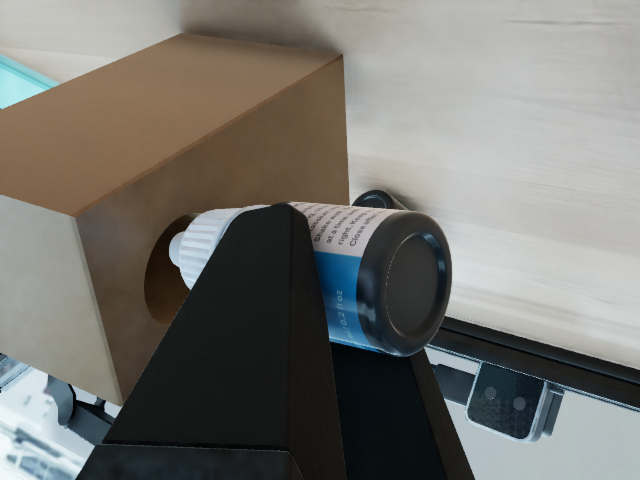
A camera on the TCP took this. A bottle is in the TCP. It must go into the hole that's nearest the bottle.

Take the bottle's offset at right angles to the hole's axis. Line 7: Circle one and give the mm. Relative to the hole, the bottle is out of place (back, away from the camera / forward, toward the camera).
Forward, toward the camera, 10.6 mm
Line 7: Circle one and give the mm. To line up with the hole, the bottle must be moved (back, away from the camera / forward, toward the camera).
Back, away from the camera, 10.6 mm
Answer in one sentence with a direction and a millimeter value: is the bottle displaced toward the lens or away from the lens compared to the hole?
It is displaced 10.6 mm toward the lens.
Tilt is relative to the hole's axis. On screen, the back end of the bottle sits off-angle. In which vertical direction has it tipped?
Up
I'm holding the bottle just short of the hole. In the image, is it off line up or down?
up
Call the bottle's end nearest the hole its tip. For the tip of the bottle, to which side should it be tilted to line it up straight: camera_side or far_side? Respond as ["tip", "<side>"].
["tip", "camera_side"]
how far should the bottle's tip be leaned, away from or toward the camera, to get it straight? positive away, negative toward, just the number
-13°
